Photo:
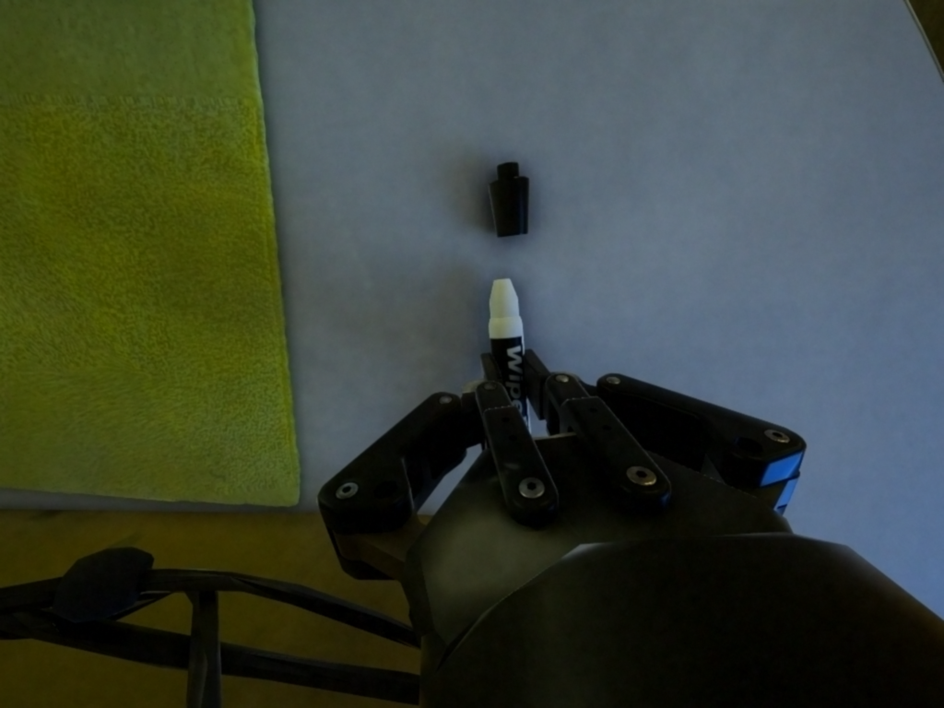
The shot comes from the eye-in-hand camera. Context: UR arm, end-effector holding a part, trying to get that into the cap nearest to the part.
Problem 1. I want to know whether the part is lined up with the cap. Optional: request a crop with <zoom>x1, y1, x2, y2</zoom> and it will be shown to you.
<zoom>420, 190, 630, 400</zoom>
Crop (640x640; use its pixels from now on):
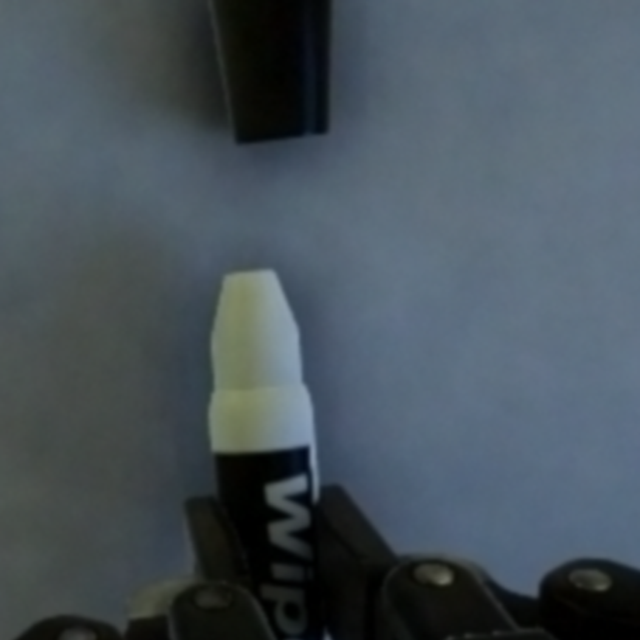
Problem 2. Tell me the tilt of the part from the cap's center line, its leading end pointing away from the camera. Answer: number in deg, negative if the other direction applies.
12
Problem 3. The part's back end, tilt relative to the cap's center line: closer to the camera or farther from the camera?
closer
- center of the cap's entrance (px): (281, 137)
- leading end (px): (249, 273)
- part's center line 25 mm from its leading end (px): (261, 425)
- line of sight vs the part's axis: 85 deg
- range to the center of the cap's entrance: 16.4 cm
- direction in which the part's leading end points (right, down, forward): [-0.09, -0.99, -0.14]
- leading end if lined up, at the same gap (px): (290, 266)
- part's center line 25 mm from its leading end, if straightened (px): (262, 419)
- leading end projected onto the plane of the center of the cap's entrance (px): (238, 142)
